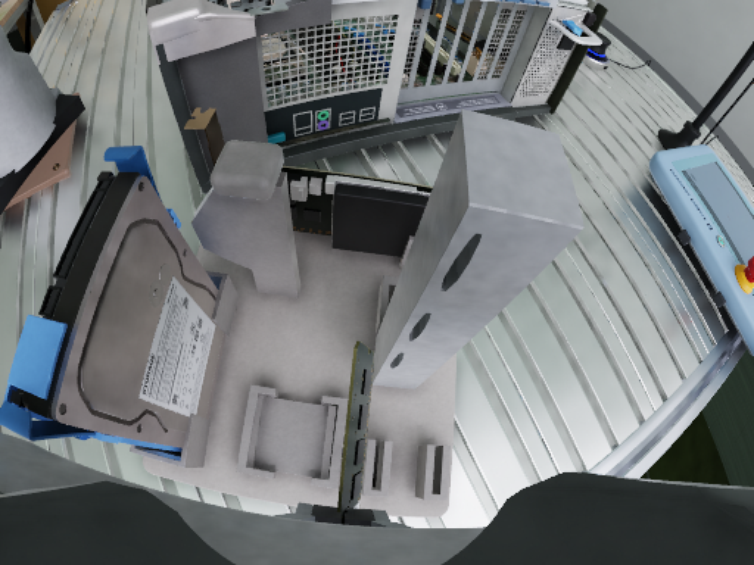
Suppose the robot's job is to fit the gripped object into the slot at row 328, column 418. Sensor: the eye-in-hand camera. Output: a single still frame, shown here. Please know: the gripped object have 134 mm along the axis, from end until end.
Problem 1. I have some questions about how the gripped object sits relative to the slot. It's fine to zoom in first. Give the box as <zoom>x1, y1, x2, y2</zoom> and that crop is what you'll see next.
<zoom>180, 220, 500, 540</zoom>
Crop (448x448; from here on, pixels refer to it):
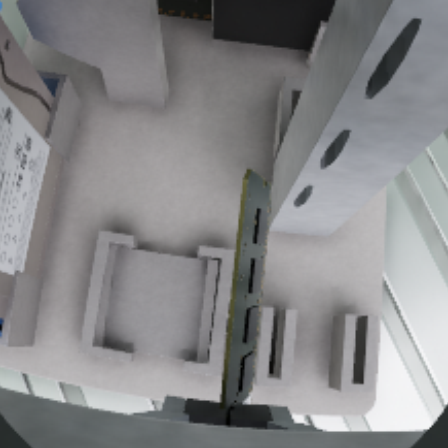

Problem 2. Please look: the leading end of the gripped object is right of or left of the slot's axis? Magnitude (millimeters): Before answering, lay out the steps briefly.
Leading end at [259, 176], slot at [333, 151]
Gap along the axis ≈ 11.3 mm
Pushed straight in, it lands at [264, 137]
Its miss has a component of 70.7 px left
Scale that way ≈ 3.61 px/mm
Offset = 70.7 / 3.61 = 19.6 mm
So: Left, 19.6 mm

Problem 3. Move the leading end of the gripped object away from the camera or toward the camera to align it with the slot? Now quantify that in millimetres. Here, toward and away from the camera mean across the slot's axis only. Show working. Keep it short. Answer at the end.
Leading end at [259, 176], slot at [333, 151]
Gap along the axis ≈ 11.3 mm
Pushed straight in, it lands at [264, 137]
Its miss has a component of 8.6 px toward the camera
Scale that way ≈ 1.3 px/mm
Offset = 8.6 / 1.3 = 6.6 mm
So: Away, 6.6 mm

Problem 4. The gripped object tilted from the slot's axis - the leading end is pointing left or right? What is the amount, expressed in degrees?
Right, 1°

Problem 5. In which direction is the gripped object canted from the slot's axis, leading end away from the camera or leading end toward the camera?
Toward

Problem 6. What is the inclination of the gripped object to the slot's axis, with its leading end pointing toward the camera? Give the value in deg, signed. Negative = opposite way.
9

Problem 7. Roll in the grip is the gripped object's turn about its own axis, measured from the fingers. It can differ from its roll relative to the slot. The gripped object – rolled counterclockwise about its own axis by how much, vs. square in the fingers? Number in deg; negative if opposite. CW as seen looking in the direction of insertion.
16
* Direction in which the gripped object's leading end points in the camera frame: [0.10, -0.95, 0.30]
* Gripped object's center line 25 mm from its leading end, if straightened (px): [250, 270]
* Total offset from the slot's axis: 20.6 mm
